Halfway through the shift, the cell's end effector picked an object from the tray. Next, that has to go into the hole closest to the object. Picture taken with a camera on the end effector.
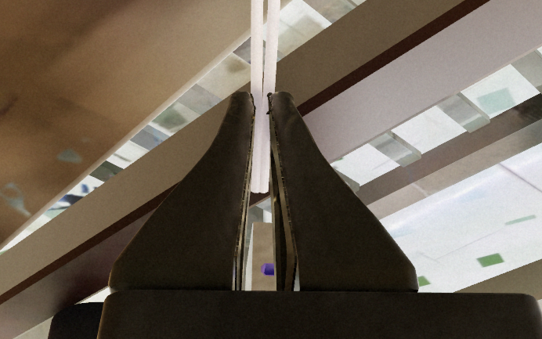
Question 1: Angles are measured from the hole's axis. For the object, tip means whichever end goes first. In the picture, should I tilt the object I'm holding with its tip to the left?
Yes

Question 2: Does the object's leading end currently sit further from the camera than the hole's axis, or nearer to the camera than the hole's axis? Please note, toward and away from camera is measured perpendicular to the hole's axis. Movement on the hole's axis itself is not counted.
nearer

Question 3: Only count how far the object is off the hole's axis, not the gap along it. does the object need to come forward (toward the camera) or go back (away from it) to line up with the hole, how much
back, 1.5 mm

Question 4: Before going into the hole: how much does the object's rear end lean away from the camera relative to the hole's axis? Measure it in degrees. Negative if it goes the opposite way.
27

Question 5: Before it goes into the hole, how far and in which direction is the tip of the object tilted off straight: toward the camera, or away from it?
27° toward the camera

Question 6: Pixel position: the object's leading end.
[259, 190]

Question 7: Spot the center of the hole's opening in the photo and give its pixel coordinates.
[273, 269]

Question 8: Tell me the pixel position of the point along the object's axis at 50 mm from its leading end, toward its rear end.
[265, 15]

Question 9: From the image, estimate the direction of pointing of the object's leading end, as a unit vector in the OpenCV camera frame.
[-0.04, 0.93, 0.35]

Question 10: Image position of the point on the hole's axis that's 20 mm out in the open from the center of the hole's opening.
[279, 239]

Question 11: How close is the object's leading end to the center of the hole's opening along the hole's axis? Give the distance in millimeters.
47.6 mm

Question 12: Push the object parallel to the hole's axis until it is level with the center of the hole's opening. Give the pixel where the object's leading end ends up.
[247, 269]

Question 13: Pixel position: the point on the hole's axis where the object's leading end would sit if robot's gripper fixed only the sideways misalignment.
[289, 190]
